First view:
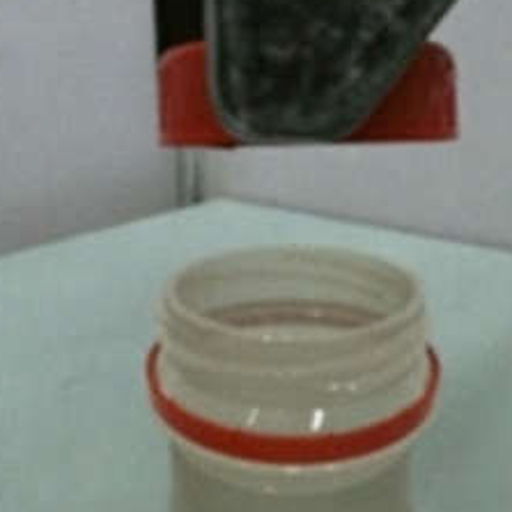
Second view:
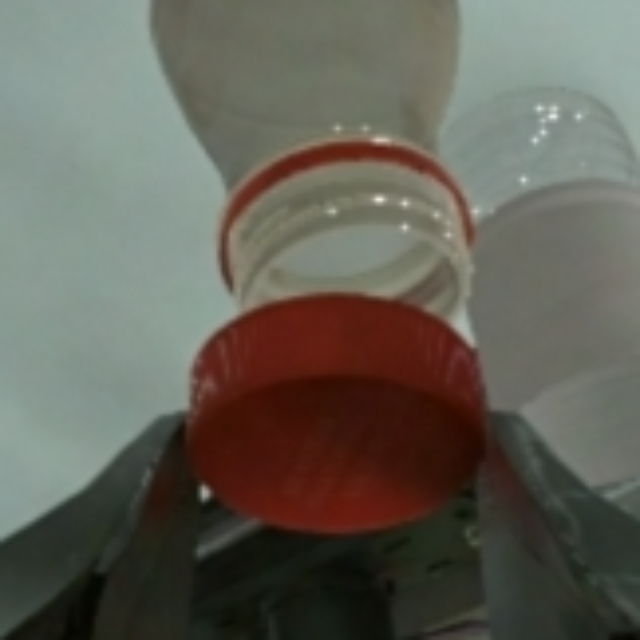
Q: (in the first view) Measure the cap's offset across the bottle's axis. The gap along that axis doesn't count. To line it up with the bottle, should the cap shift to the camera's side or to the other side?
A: the camera's side
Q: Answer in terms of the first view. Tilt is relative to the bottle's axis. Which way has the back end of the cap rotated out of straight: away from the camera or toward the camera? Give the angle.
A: Away from the camera, 7°
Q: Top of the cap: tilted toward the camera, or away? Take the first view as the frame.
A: Away
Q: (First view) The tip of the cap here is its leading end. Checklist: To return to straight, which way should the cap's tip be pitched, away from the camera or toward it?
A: The tip should be pitched 7° away from the camera.
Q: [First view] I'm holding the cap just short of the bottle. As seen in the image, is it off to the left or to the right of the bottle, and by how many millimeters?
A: To the right, 1.6 mm
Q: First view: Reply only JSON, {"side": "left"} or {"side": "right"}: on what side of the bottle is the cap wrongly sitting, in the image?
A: {"side": "right"}
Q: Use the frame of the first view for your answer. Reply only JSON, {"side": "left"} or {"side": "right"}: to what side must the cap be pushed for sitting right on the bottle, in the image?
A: {"side": "left"}
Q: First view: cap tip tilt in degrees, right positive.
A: 2
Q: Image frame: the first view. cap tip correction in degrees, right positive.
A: -2
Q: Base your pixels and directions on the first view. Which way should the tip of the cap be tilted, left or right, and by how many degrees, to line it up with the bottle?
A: Left, 2 degrees
